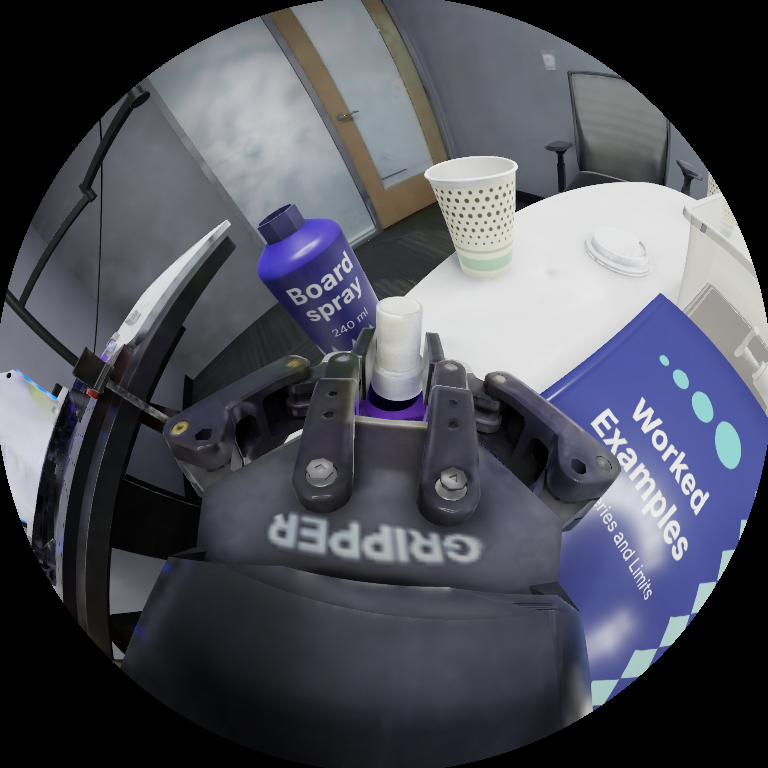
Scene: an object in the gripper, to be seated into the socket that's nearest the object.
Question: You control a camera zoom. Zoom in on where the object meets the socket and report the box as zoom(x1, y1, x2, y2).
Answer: zoom(320, 260, 490, 430)
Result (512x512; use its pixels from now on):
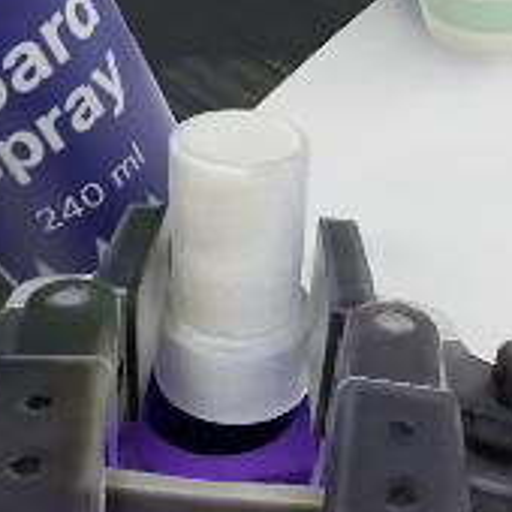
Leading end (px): (233,370)
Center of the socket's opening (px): (218,390)
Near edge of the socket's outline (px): (216,456)
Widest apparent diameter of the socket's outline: 164 px
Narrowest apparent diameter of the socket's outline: 122 px
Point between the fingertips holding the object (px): (239,260)
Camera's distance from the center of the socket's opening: 14.9 cm
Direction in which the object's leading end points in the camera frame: [0.00, 0.74, 0.67]
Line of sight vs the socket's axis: 41 deg
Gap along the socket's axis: 2.6 mm
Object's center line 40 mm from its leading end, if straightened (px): (237,189)
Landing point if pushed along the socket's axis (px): (233,379)
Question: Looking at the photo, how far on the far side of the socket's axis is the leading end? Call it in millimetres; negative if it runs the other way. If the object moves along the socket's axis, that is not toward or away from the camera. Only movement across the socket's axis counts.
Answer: 2.8
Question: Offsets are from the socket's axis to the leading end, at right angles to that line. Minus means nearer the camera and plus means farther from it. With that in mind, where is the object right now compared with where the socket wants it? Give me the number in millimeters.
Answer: +2.8 mm
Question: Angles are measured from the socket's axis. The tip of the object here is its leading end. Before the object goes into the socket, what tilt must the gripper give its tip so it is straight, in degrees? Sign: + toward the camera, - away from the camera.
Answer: -5°
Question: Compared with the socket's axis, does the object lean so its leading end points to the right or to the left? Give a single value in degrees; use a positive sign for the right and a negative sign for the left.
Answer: -1
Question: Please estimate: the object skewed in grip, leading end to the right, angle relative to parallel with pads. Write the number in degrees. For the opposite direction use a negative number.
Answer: 1
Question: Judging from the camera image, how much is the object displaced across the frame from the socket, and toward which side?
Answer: 2.7 mm toward the right
